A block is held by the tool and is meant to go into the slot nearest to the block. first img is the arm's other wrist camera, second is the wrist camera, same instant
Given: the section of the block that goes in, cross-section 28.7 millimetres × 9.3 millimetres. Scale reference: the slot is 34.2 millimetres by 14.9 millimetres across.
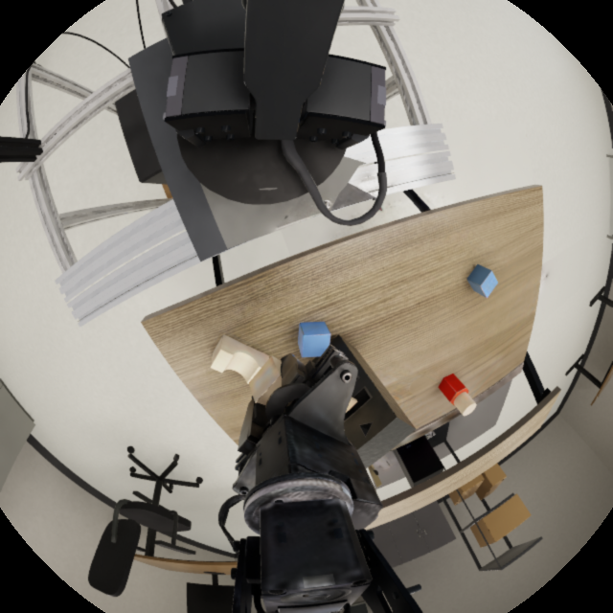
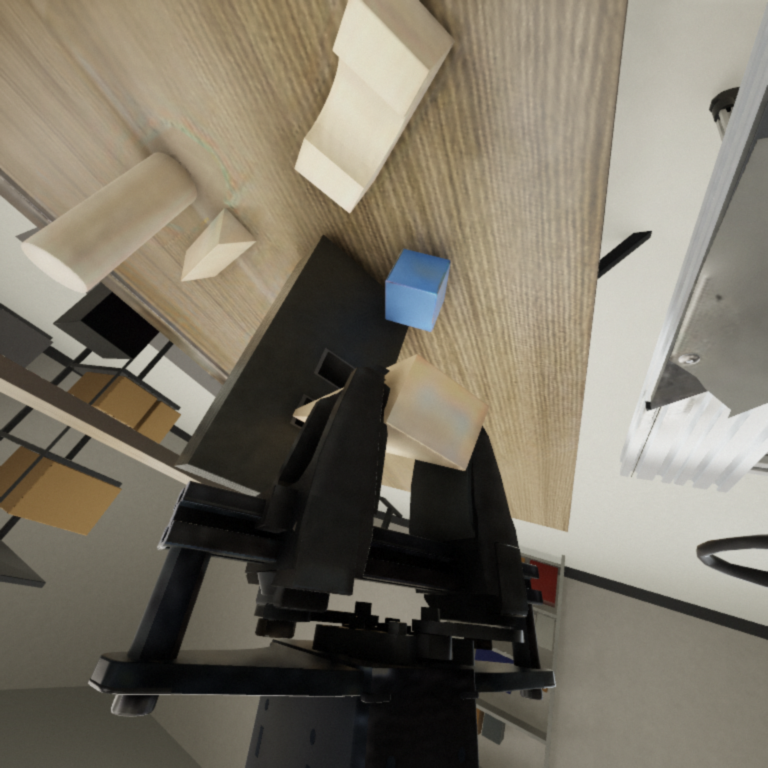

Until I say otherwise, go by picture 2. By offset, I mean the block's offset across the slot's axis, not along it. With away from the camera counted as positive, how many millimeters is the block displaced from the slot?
-7.8 mm

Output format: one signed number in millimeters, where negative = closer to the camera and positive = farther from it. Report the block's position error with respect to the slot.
-7.8

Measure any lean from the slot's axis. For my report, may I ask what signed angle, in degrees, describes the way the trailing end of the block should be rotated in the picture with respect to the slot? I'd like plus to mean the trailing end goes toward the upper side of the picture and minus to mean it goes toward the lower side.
+3.1°

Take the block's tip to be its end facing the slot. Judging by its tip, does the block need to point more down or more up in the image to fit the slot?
down

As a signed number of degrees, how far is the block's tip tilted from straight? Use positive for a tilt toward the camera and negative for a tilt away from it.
-7.9°
